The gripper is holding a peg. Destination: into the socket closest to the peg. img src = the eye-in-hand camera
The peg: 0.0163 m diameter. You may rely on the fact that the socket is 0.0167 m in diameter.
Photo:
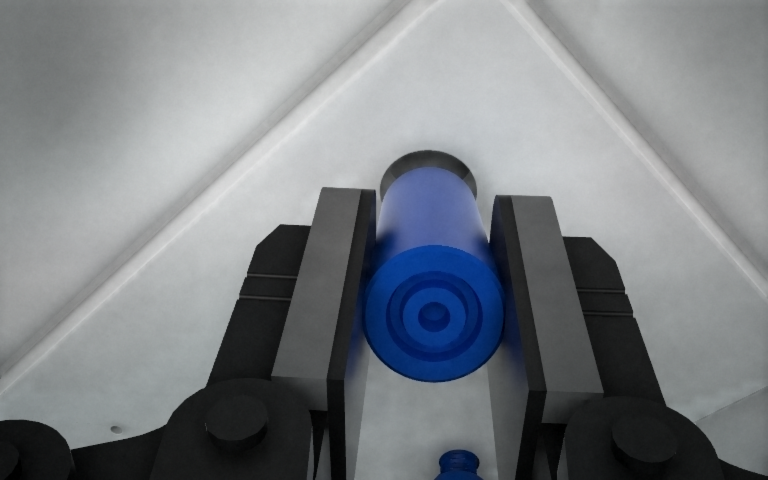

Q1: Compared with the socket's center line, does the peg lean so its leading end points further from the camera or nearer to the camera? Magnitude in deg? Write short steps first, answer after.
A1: Leading end at (428, 213)
30 mm back along its center line: (431, 266)
If it were straight, that would be at (425, 333)
The difference has a component of 58.3 px nearer to the camera
At about 5.64 px/mm, that's 58.3 / 5.64 = 10.3 mm
Its tail end leans asin(10.3 / 30) = 20° that way, so its leading end points further from the camera
=> further, 20°
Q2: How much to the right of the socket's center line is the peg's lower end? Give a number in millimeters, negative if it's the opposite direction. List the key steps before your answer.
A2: Leading end at (428, 213), socket at (428, 193)
Gap along the axis ≈ 5.7 mm
Pushed straight in, it lands at (429, 195)
Its miss has a component of 1.3 px to the right
Scale that way ≈ 5.71 px/mm
Offset = 1.3 / 5.71 = 0.2 mm
=> +0.2
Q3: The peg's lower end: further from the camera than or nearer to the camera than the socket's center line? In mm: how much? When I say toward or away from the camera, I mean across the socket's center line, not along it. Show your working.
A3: Leading end at (428, 213), socket at (428, 193)
Gap along the axis ≈ 5.7 mm
Pushed straight in, it lands at (429, 195)
Its miss has a component of 2.6 px further from the camera
Scale that way ≈ 4.82 px/mm
Offset = 2.6 / 4.82 = 0.5 mm
=> further, 0.5 mm
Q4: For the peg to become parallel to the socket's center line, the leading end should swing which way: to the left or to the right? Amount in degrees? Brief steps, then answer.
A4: Leading end at (428, 213)
30 mm back along its center line: (431, 266)
If it were straight, that would be at (425, 333)
The difference has a component of 4.2 px to the right
At about 7.35 px/mm, that's 4.2 / 7.35 = 0.6 mm
Its tail end leans asin(0.6 / 30) = 1° that way, so its leading end points to the left
=> right, 1°
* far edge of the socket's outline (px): (426, 232)
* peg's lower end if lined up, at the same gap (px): (427, 211)
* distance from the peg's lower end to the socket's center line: 0.6 mm
